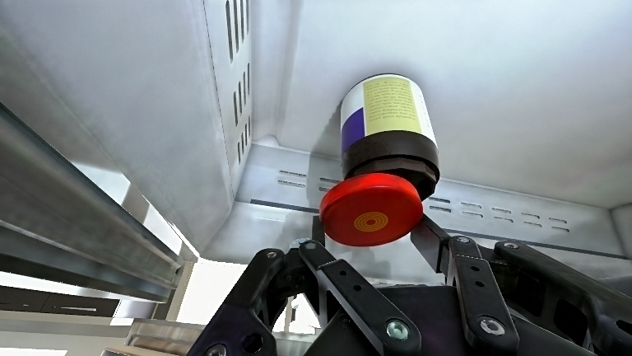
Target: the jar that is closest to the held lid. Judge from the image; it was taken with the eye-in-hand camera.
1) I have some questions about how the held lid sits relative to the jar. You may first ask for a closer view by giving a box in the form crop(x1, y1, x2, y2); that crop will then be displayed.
crop(240, 70, 470, 300)
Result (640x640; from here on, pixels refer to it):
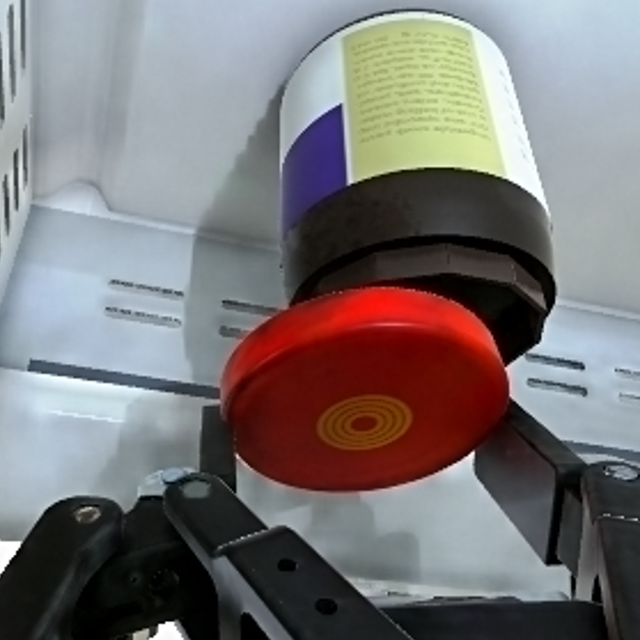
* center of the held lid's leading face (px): [355, 385]
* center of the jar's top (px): [419, 339]
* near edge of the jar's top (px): [419, 274]
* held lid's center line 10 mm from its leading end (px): [363, 420]
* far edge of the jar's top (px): [419, 389]
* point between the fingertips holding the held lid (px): [347, 428]
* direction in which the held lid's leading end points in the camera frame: [-0.02, -0.70, 0.72]
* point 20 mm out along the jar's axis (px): [428, 416]
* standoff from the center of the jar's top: 13.2 mm
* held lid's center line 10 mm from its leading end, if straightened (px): [357, 425]
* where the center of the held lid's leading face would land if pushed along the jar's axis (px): [352, 336]
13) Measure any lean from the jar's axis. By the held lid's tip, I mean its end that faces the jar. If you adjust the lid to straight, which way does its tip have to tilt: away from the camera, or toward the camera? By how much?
Toward the camera, 12 degrees
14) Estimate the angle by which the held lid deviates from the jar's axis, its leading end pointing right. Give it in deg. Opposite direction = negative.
-8
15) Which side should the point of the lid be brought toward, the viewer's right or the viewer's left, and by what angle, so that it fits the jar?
The viewer's right, 8°
